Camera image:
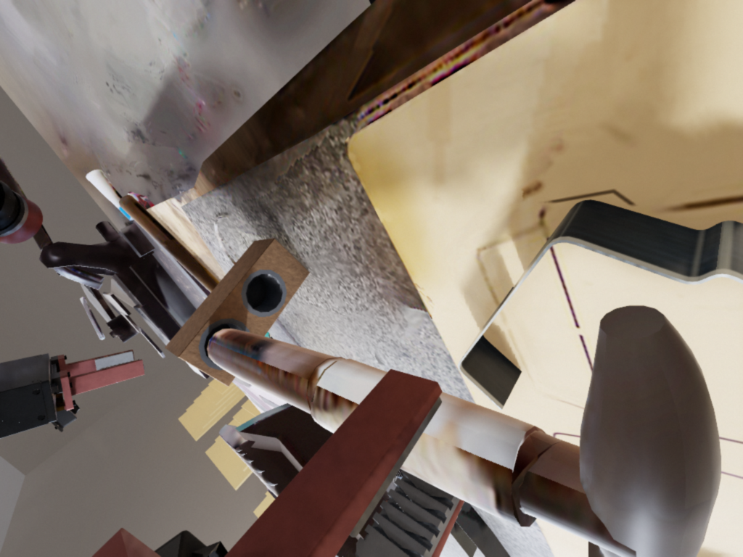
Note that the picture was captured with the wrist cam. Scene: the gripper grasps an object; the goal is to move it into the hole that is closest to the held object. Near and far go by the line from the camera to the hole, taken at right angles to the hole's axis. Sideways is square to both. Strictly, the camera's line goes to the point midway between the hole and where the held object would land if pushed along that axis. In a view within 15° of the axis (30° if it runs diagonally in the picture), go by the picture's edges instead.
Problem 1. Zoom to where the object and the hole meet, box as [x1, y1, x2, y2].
[180, 280, 330, 430]
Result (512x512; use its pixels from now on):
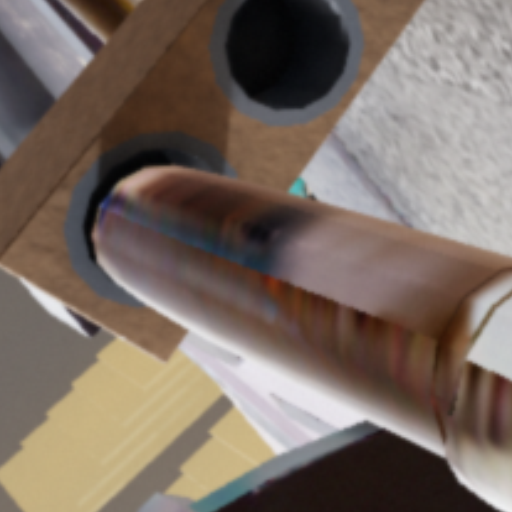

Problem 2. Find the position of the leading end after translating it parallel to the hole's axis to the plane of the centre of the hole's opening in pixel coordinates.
(155, 226)

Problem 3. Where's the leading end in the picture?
(157, 227)

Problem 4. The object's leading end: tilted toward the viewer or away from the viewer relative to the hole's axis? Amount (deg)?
0°

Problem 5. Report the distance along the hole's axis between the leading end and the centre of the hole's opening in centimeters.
0.08 cm

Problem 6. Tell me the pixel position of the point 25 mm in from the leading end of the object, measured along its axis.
(204, 247)

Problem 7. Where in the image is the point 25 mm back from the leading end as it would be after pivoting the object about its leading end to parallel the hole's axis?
(205, 248)

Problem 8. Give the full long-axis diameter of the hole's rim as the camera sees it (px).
153

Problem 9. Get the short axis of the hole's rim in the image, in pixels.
132

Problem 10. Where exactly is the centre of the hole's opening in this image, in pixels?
(158, 218)
